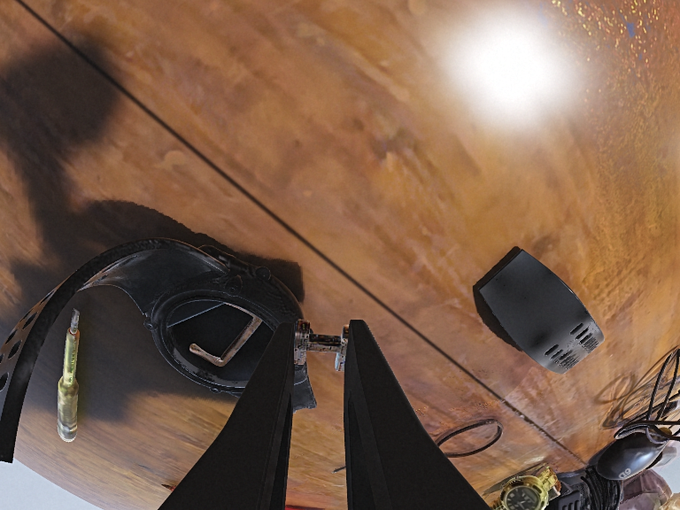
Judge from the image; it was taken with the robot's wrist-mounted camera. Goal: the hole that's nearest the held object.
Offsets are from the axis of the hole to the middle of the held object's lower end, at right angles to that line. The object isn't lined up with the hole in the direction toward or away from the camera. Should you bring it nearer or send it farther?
Farther
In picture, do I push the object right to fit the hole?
No
